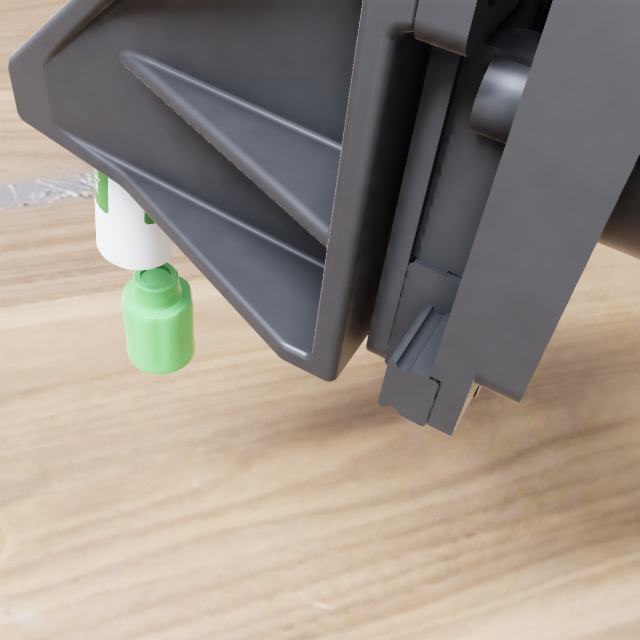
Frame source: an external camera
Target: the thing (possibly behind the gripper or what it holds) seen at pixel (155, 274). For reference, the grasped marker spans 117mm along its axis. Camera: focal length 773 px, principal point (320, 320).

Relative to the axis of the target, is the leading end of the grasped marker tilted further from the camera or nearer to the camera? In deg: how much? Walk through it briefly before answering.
If it were straight, the grasped marker would be seen about 47° from end-on
It's seen about 44° from end-on
Its back end leans 47 - 44 = 3° nearer to the camera, so its leading end points further from the camera
So: further, 3°
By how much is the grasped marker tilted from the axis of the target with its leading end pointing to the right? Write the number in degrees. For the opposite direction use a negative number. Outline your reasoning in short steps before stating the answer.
Leading end at (137, 242)
10 mm back along its center line: (138, 208)
If it were straight, that would be at (133, 206)
The difference has a component of 4.4 px to the right
At about 4.96 px/mm, that's 4.4 / 4.96 = 0.9 mm
Its back end leans asin(0.9 / 10) = 5° that way, so its leading end points to the left
So: -5
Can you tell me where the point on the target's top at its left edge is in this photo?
(131, 276)
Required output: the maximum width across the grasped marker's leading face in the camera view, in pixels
81 px
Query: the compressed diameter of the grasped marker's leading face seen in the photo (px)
57 px
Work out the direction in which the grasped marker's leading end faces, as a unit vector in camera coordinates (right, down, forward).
[-0.20, 0.62, 0.76]
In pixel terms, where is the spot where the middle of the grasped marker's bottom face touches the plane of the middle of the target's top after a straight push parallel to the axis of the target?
(142, 286)
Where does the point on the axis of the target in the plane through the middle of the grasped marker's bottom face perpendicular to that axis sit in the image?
(151, 230)
